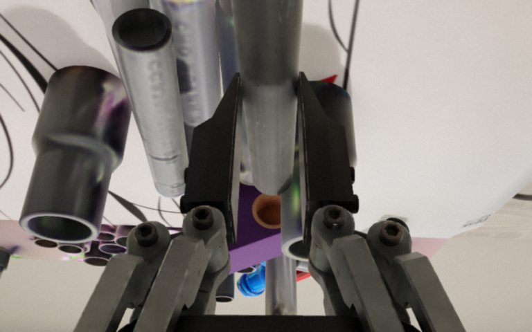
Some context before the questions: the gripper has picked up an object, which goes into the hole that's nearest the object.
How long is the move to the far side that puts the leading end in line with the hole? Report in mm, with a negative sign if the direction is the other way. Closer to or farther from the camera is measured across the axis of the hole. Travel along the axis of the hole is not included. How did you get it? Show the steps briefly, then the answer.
Leading end at (272, 177), hole at (272, 209)
Gap along the axis ≈ 59.8 mm
Pushed straight in, it lands at (267, 228)
Its miss has a component of 18.9 px to the near side
Scale that way ≈ 1.55 px/mm
Offset = 18.9 / 1.55 = 12.2 mm
So: +12.2
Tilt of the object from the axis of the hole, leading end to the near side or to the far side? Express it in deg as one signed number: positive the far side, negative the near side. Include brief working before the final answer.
If it were straight, the object would be seen about 30° from end-on
It's seen about 24° from end-on
Its tail end leans 30 - 24 = 6° to the near side, so its leading end points to the far side
So: +6
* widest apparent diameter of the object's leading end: 40 px
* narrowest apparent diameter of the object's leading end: 37 px
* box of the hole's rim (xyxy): [255, 194, 289, 225]
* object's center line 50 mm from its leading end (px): (270, 124)
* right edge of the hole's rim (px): (289, 211)
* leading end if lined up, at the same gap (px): (278, 156)
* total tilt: 6°
